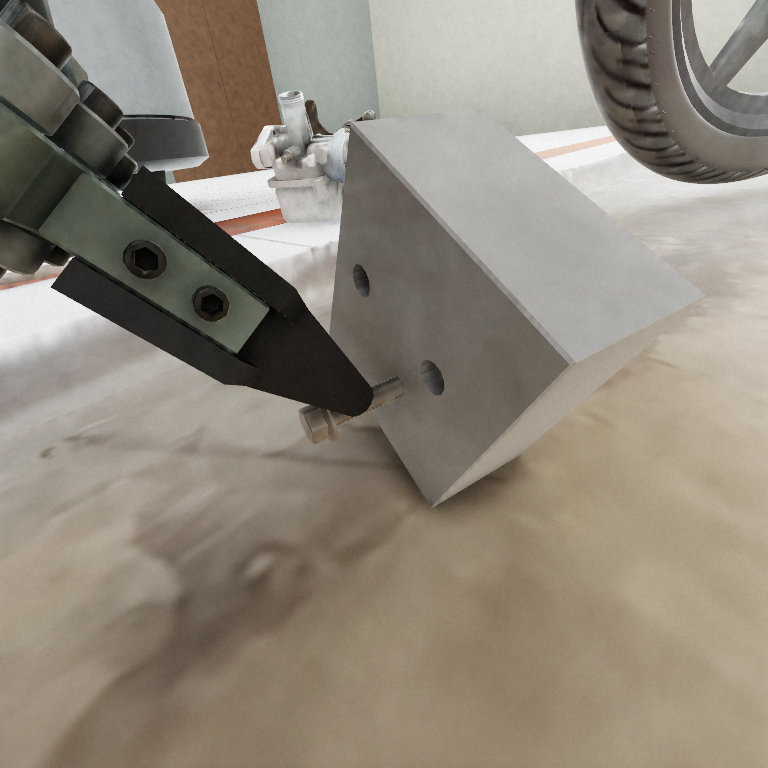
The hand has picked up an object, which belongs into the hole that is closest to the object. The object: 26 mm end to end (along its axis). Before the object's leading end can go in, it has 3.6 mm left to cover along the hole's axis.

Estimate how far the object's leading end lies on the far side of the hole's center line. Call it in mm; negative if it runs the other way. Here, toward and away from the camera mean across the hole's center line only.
10.0
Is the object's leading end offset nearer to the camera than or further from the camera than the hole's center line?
further
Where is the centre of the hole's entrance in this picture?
(432, 377)
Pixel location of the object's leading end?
(400, 385)
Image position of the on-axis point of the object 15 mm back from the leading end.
(349, 407)
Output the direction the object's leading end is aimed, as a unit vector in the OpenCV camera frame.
[0.85, -0.36, 0.40]
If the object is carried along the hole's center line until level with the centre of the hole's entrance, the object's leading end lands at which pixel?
(411, 380)
